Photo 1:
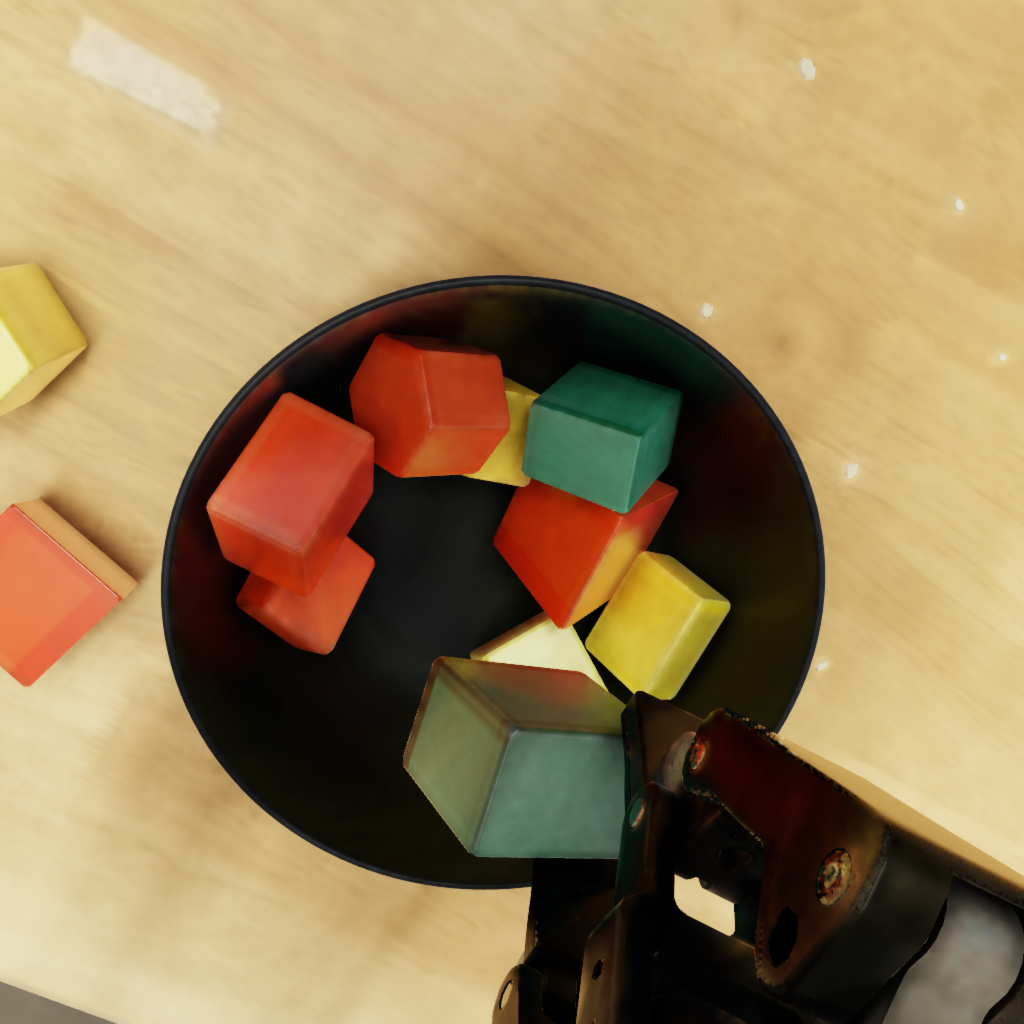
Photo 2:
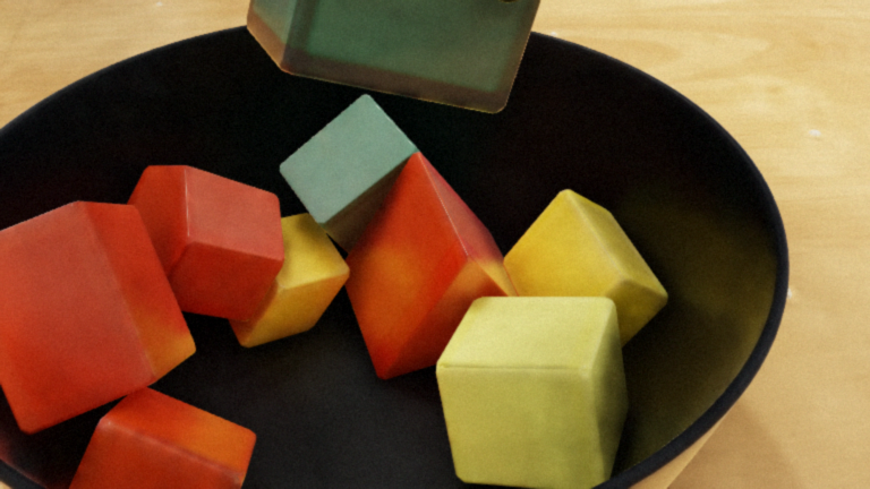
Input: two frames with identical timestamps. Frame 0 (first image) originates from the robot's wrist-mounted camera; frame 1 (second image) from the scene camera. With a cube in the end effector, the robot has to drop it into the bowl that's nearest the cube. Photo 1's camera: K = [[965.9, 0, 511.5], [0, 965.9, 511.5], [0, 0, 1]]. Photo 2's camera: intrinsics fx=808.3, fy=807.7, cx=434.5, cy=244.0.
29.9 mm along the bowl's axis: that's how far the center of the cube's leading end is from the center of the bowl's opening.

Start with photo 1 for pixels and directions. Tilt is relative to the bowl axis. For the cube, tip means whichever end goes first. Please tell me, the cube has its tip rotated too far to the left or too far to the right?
Too far to the left.

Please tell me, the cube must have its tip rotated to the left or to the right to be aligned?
To the right.

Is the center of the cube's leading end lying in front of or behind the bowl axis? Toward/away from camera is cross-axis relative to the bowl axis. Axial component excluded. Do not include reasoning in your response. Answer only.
Behind

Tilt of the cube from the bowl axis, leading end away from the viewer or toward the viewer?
Toward

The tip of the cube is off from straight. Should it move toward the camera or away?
away
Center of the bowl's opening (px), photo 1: (501, 616)
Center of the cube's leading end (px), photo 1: (494, 715)
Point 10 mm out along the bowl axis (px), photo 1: (503, 632)
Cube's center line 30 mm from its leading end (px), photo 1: (558, 782)
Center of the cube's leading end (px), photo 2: (373, 71)
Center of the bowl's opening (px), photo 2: (357, 178)
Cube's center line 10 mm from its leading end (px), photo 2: (388, 15)
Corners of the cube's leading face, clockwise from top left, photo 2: (242, 26), (441, 70), (505, 117), (280, 73)
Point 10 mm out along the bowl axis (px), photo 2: (355, 136)
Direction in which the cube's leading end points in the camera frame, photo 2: [-0.30, 0.88, 0.38]
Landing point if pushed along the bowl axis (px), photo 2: (379, 209)
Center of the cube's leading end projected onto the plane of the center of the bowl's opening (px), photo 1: (488, 656)

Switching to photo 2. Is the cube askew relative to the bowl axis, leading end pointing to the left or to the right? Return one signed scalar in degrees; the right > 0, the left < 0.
-18

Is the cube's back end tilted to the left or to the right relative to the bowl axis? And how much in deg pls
Right, 18°
